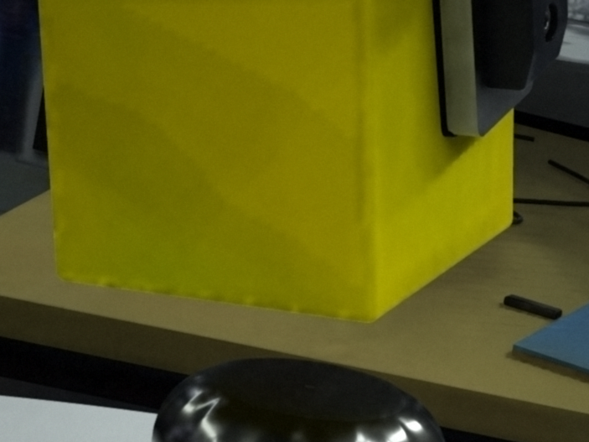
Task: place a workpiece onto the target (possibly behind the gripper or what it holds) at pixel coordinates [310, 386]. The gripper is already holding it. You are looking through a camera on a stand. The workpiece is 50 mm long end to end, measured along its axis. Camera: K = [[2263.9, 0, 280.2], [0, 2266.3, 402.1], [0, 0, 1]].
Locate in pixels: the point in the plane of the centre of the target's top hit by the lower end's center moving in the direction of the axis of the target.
(275, 367)

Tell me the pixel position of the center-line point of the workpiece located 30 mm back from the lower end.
(285, 47)

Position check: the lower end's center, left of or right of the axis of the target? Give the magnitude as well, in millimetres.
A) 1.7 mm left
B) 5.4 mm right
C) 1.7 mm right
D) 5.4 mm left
D

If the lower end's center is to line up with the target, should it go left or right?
right

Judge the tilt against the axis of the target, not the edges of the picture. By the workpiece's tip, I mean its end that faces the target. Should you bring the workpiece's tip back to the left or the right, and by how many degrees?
The left, 9°

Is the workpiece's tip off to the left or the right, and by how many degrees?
The right, 9°

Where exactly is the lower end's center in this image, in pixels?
(290, 254)

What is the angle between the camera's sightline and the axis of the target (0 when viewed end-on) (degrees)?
73°

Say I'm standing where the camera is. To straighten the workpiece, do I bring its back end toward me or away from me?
Away

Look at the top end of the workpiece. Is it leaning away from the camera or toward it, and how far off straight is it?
Toward the camera, 4 degrees

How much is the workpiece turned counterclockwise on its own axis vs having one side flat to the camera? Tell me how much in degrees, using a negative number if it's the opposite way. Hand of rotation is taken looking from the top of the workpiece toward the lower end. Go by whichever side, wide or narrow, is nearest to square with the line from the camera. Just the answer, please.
-28

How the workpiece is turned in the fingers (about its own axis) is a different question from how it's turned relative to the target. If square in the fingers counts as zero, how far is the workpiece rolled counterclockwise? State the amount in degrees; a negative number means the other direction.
0

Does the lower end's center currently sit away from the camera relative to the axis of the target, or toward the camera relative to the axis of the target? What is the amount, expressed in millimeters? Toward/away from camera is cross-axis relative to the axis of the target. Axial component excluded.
away, 7.2 mm

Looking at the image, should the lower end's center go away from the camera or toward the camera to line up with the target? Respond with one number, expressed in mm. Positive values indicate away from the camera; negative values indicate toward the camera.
-7.2

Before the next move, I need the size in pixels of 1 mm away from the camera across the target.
2.1

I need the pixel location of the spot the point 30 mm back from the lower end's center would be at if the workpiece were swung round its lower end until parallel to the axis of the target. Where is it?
(320, 46)

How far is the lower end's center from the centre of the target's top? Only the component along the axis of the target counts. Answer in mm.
17.1 mm
